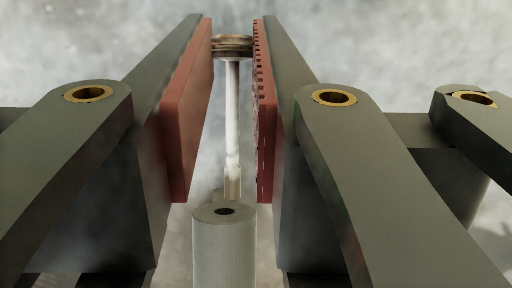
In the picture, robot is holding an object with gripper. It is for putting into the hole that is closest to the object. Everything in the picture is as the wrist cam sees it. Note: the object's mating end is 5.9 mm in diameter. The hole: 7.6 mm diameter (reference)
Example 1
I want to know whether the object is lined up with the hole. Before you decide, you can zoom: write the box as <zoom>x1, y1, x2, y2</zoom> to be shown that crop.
<zoom>160, 80, 310, 230</zoom>
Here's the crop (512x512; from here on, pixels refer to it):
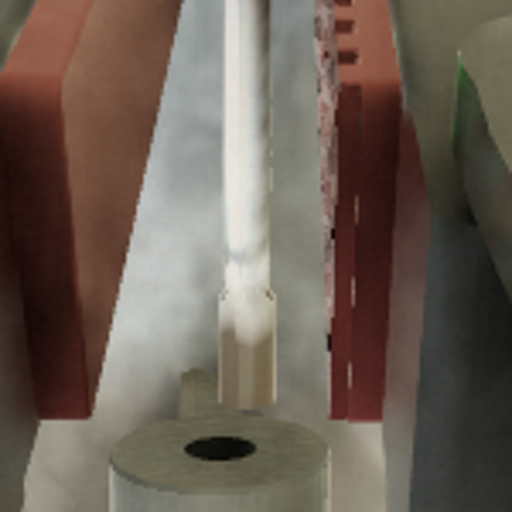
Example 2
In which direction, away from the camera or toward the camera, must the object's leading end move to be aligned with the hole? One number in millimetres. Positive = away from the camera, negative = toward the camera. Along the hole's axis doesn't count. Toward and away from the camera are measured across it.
2.1
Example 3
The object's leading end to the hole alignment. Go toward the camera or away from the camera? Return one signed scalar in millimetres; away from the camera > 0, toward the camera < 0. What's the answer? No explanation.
2.1
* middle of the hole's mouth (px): (220, 448)
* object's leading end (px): (247, 400)
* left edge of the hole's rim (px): (183, 449)
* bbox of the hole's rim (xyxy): [184, 436, 257, 460]
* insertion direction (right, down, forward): [-0.01, 0.99, 0.16]
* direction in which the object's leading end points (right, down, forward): [-0.01, 0.99, 0.17]
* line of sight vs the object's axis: 72°
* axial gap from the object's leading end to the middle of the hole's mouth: 5.9 mm
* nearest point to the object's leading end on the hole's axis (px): (220, 395)
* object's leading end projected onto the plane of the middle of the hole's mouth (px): (247, 454)
